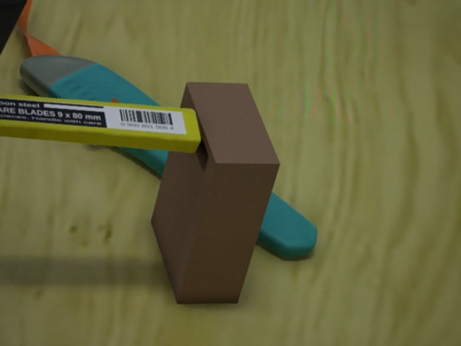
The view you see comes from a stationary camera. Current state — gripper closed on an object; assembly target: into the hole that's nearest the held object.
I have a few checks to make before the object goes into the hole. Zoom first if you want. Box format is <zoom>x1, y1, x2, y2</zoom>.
<zoom>90, 60, 280, 250</zoom>
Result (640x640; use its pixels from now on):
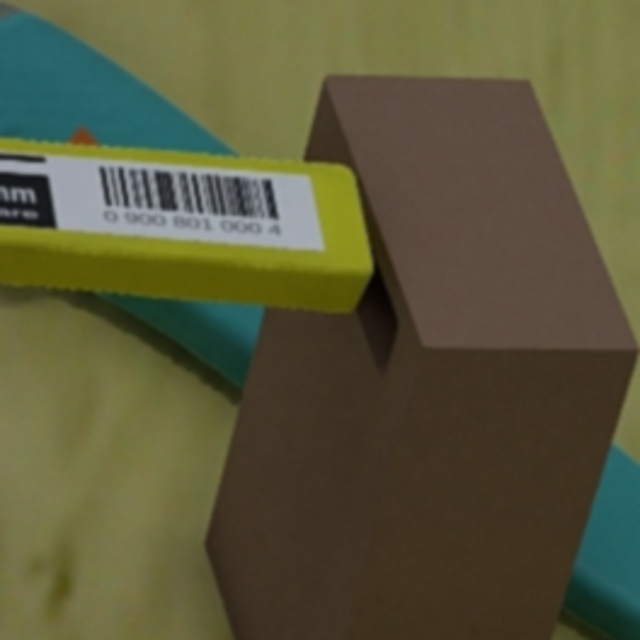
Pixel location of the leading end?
x=356, y=239
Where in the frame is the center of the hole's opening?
x=373, y=304
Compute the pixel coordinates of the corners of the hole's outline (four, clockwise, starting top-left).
x=363, y=225, x=399, y=323, x=382, y=384, x=347, y=285
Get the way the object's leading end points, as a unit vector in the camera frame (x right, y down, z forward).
[0.93, 0.07, 0.36]
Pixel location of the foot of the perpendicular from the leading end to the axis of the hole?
x=348, y=304
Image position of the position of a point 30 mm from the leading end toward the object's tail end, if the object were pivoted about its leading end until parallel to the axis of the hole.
x=106, y=235
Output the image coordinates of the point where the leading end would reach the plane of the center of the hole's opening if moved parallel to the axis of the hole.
x=381, y=240
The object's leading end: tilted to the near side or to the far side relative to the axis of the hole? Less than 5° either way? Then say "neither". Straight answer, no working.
neither
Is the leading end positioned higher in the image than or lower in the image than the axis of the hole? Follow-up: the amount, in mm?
Higher, 7 mm
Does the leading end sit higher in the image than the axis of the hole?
Yes
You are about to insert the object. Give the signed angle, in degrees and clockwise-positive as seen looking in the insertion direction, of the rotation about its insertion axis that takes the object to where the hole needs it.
-11.5°
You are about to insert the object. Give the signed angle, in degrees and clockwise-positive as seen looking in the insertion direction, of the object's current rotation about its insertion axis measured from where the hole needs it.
+11.5°
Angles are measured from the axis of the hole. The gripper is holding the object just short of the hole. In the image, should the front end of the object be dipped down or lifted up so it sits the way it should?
up
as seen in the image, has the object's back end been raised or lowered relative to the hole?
it's been raised.
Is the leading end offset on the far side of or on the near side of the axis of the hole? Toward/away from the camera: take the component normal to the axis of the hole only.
Near side
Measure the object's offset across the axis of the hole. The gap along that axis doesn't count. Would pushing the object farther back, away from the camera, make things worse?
No
